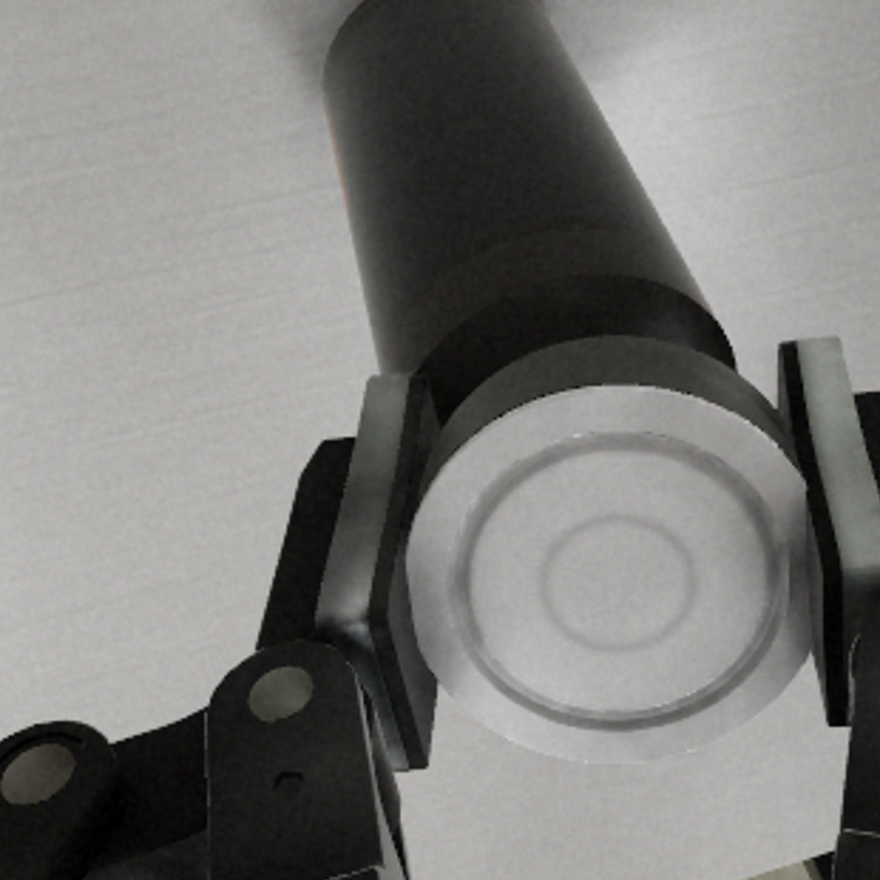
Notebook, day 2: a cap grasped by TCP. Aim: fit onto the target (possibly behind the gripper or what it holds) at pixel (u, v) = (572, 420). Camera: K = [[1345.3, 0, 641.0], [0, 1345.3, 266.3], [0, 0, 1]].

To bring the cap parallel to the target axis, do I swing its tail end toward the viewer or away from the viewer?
away
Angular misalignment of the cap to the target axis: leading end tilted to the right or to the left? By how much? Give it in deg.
right, 9 deg
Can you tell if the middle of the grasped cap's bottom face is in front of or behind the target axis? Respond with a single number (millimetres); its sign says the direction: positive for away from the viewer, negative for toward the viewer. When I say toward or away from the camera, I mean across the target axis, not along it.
-1.5
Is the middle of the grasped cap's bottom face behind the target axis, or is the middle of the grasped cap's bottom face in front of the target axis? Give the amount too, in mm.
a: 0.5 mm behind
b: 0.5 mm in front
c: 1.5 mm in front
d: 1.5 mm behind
c
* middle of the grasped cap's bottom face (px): (615, 518)
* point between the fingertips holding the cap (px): (612, 407)
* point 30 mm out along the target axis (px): (646, 617)
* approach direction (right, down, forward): [-0.28, -0.55, 0.79]
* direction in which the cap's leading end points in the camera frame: [-0.03, -0.31, 0.95]
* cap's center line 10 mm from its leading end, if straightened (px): (642, 589)
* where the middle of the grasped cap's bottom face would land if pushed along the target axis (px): (574, 409)
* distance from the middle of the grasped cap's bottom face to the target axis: 1.6 mm
